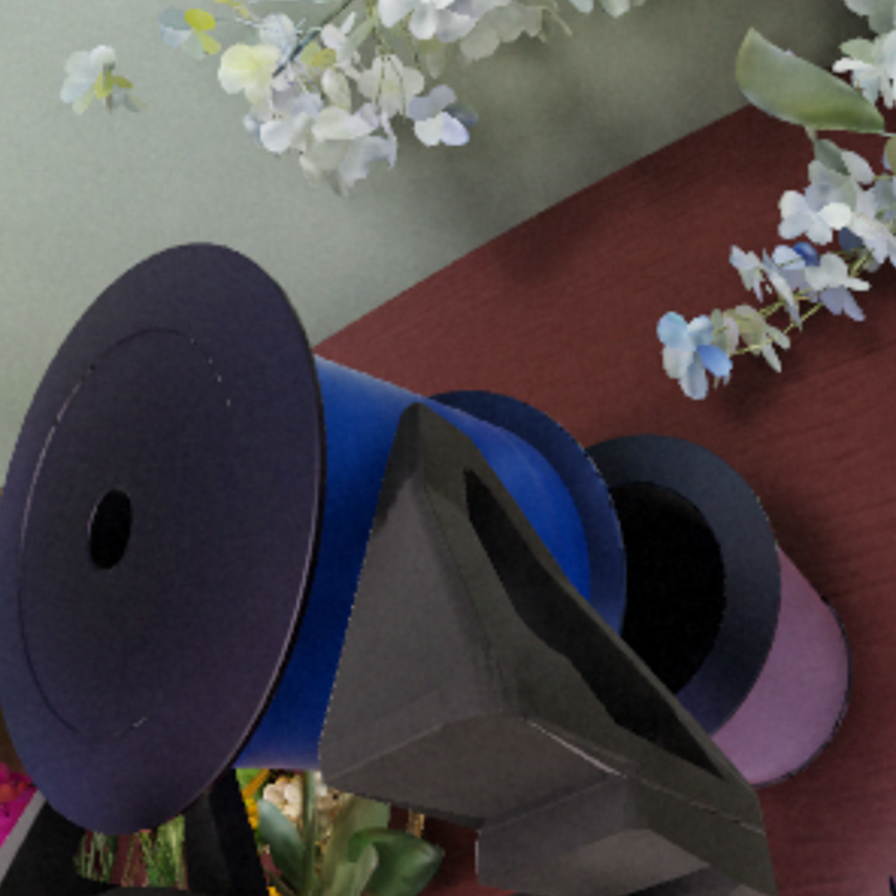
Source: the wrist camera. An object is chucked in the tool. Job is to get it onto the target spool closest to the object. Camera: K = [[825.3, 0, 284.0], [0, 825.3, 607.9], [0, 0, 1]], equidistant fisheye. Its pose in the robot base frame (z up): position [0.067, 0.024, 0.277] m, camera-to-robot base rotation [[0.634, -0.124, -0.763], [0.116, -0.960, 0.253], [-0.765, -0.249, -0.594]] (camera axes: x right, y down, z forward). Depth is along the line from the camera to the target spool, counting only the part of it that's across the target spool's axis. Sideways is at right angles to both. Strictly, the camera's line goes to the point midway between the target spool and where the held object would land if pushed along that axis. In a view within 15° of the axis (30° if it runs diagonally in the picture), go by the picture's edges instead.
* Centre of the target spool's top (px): (611, 598)
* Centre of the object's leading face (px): (434, 593)
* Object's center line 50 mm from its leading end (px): (274, 561)
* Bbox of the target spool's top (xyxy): [473, 433, 776, 778]
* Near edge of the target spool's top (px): (762, 667)
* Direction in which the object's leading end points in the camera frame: [0.73, 0.11, 0.67]
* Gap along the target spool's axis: 35 mm
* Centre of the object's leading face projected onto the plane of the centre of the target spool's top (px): (519, 628)
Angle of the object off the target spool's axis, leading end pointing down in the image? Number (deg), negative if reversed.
-6
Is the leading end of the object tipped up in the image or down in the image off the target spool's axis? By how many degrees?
Up, 6°
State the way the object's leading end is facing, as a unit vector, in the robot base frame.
[-0.06, 0.15, -0.99]
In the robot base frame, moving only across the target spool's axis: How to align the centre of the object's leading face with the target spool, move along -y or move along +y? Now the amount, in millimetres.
+y, 4 mm
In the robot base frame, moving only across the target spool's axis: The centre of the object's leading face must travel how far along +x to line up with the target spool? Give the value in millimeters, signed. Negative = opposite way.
27
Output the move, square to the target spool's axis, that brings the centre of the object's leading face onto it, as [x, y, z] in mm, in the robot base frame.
[27.5, 4.5, 0.0]
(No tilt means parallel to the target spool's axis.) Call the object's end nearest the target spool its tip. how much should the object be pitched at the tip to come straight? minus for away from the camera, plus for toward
+7°
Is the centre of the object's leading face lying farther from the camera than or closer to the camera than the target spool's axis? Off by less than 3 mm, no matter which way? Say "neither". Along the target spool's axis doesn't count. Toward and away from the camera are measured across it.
Farther
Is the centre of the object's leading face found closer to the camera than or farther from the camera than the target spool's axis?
Farther
